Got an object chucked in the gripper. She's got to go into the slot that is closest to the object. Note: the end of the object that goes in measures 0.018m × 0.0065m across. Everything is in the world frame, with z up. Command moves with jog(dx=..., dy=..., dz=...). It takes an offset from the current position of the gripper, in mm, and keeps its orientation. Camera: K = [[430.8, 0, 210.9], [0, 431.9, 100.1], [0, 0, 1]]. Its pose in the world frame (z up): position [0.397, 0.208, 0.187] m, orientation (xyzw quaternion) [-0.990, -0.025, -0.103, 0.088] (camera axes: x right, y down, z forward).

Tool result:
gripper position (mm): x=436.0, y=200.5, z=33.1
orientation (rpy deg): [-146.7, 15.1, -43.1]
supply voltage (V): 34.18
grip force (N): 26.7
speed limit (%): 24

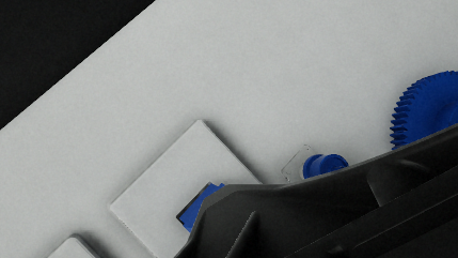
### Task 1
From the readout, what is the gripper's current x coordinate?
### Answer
436.0
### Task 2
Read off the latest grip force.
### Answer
26.7 N
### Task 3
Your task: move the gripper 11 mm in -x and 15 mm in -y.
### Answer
jog(dx=-11.0, dy=-15.0, dz=0.0)
